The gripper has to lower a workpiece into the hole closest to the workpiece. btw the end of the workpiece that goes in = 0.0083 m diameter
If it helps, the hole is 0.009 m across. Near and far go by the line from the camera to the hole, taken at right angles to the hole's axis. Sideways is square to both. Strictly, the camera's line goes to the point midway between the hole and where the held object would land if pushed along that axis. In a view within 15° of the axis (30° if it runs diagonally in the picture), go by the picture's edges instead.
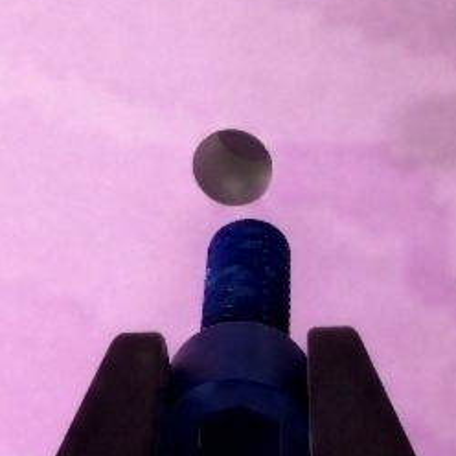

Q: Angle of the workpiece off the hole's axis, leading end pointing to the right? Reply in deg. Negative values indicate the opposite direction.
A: -9
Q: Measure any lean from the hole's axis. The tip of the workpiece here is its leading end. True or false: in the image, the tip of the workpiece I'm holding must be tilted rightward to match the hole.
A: True
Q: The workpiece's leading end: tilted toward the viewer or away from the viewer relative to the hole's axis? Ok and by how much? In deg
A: 5 deg toward
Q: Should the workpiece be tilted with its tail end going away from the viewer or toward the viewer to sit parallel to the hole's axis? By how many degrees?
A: 5 deg toward
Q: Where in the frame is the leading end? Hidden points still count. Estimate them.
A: (249, 250)
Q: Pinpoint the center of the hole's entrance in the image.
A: (232, 168)
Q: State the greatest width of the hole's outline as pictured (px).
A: 81
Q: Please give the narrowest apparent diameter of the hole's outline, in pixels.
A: 72
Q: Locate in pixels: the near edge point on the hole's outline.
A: (246, 133)
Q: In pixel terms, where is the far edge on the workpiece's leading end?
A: (234, 282)
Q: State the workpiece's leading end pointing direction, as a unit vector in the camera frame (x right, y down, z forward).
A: [0.03, -0.58, 0.81]
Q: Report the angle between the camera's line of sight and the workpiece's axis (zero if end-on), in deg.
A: 33
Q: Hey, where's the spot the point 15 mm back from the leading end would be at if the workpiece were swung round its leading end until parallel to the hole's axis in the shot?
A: (222, 321)
